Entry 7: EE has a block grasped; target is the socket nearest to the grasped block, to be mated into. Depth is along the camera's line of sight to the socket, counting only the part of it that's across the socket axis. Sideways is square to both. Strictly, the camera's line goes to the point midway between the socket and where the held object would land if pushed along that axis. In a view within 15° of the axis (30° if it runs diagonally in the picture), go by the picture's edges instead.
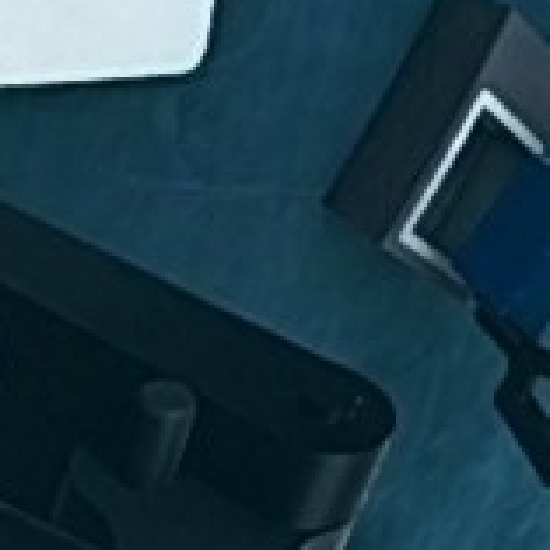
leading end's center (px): (502, 211)
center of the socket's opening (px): (476, 191)
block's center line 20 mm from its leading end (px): (530, 236)
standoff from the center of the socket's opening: 21.3 mm
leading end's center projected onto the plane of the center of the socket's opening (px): (474, 194)
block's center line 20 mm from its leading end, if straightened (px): (530, 228)

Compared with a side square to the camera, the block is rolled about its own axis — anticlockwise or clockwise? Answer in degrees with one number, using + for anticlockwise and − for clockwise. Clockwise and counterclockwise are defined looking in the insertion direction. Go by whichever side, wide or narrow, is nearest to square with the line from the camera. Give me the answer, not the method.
6

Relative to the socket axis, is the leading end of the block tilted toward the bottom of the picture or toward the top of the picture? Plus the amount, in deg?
9° up

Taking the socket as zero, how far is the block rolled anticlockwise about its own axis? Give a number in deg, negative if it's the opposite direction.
6

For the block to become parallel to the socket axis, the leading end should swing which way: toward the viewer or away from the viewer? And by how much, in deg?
21° away
